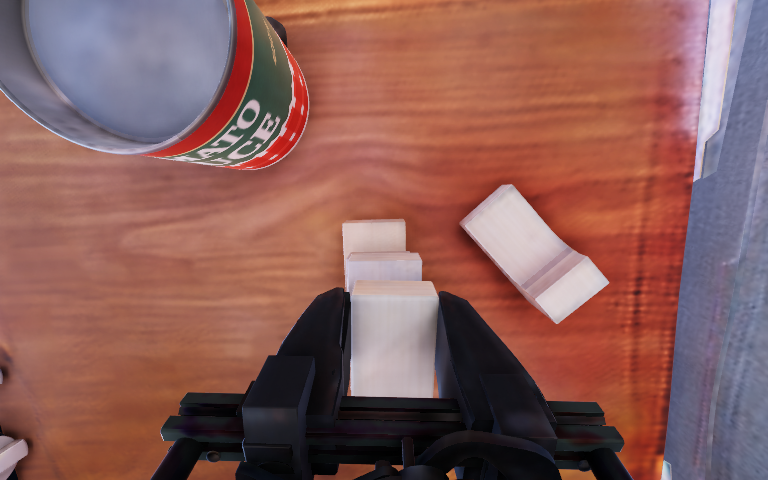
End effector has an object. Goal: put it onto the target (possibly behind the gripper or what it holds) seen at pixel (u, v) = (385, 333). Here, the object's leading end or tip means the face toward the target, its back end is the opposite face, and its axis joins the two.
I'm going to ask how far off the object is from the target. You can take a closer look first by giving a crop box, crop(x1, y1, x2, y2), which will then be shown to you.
crop(260, 120, 560, 420)
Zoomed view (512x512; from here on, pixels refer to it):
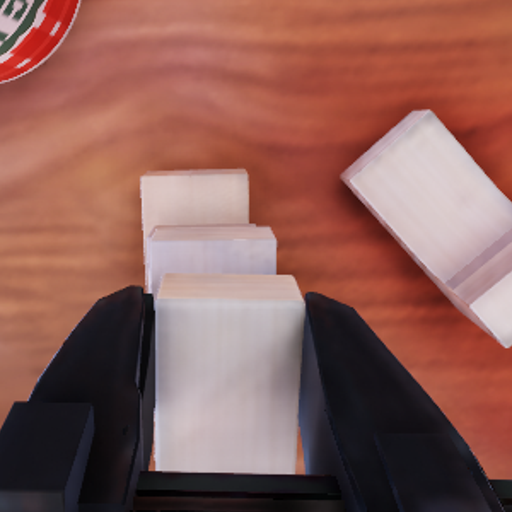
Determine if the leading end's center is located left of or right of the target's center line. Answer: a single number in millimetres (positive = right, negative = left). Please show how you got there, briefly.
Leading end at (225, 394), target at (214, 364)
Gap along the axis ≈ 2.1 mm
Pushed straight on, it lands at (225, 390)
Its miss has a component of 10.4 px right
Scale that way ≈ 4.18 px/mm
Offset = 10.4 / 4.18 = 2.5 mm
So: 2.5
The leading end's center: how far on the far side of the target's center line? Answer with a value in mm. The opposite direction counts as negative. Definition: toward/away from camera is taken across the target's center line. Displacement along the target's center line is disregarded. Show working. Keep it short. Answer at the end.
Leading end at (225, 394), target at (214, 364)
Gap along the axis ≈ 2.1 mm
Pushed straight on, it lands at (225, 390)
Its miss has a component of 25.8 px away from the camera
Scale that way ≈ 3.89 px/mm
Offset = 25.8 / 3.89 = 6.6 mm
So: 6.6
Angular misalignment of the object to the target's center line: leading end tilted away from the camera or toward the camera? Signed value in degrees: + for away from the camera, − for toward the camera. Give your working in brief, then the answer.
If it were straight, the object would be seen about 30° from end-on
It's seen about 33° from end-on
Its back end leans 33 - 30 = 3° away from the camera, so its leading end points toward the camera
So: -3
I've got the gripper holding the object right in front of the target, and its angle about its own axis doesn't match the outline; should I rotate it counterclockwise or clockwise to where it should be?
Rotate it 2° counterclockwise.
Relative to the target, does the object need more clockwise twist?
No.
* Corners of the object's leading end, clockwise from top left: (161, 271), (295, 273), (282, 504), (163, 502)
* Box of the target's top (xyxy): [147, 238, 278, 480]
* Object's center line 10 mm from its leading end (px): (226, 421)
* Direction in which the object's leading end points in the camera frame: [0.01, -0.23, 0.97]
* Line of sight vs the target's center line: 27°
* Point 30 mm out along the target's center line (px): (213, 442)
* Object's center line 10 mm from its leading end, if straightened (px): (225, 419)
